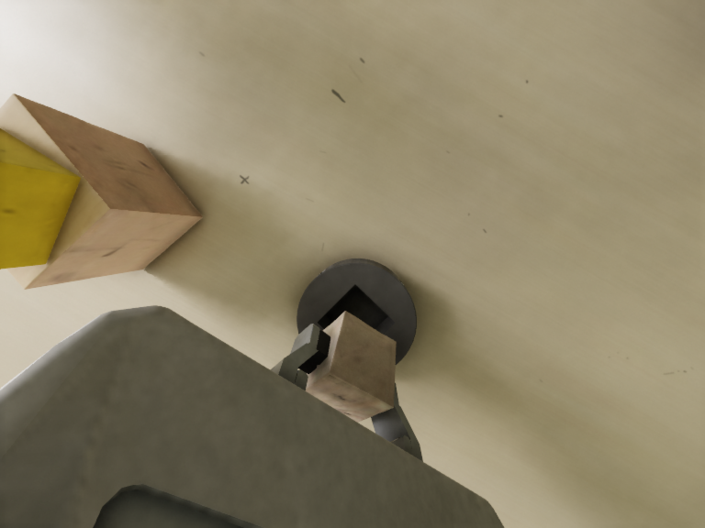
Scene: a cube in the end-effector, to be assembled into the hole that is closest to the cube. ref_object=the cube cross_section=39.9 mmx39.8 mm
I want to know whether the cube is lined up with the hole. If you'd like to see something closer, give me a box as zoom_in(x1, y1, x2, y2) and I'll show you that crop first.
zoom_in(260, 250, 430, 420)
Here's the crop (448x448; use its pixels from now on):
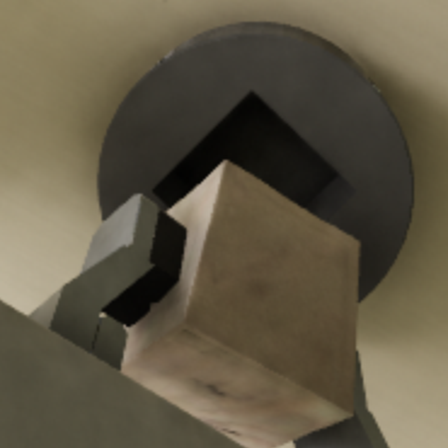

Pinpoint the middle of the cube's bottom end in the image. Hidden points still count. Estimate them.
(246, 237)

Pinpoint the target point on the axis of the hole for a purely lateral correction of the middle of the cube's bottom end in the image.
(247, 234)

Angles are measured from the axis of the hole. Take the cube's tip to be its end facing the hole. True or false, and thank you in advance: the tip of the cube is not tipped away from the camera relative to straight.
True

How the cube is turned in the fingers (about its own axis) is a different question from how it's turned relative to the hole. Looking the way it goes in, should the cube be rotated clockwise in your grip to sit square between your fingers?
Yes

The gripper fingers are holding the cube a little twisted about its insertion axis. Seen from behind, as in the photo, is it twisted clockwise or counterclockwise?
Counterclockwise

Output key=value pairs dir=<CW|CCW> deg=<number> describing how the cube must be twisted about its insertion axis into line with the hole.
dir=CW deg=5.3

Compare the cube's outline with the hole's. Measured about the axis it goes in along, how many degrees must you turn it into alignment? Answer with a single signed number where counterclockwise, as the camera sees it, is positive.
-5.3 degrees

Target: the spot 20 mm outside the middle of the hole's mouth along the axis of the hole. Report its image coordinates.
(249, 219)

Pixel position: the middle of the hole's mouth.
(253, 191)

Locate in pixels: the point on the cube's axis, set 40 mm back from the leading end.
(212, 402)

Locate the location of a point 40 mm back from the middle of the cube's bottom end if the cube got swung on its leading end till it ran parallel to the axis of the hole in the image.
(234, 330)

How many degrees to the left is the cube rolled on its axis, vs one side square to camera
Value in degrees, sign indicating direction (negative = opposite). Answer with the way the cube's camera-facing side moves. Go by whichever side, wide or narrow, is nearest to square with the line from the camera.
-28.2

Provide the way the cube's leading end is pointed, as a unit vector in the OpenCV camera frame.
[0.17, -0.58, 0.80]

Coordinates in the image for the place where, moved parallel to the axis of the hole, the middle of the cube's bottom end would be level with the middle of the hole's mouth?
(252, 193)

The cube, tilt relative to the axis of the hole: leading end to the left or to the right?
Right
